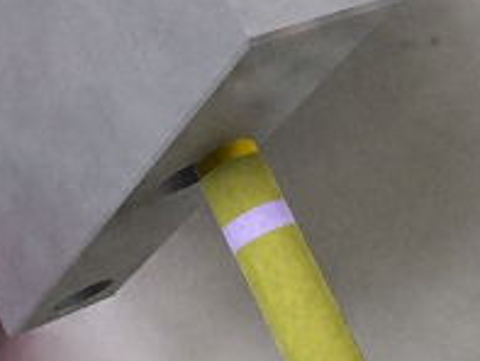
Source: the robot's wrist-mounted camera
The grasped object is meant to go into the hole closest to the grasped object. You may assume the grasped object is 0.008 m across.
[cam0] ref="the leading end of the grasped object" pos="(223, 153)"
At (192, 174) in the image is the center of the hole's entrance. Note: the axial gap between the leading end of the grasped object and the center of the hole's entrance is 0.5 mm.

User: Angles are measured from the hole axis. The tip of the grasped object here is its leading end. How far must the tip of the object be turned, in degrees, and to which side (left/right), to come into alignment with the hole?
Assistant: 2 degrees, left
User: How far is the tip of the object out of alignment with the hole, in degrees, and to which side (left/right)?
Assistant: 2 degrees, right
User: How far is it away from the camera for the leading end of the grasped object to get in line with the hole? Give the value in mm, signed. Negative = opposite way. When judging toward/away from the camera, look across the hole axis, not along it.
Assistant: 4.9
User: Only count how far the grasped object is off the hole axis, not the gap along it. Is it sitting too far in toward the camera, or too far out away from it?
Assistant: Too far in toward the camera
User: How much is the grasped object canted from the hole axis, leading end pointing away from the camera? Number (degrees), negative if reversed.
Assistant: 2
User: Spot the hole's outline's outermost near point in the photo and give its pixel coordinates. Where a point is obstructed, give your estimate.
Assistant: (187, 165)
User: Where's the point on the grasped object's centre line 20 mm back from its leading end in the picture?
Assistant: (300, 309)
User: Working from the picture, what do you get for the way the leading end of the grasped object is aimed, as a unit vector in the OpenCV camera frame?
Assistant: [-0.44, -0.88, 0.15]
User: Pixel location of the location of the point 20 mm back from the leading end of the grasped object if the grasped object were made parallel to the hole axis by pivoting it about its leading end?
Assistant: (304, 307)
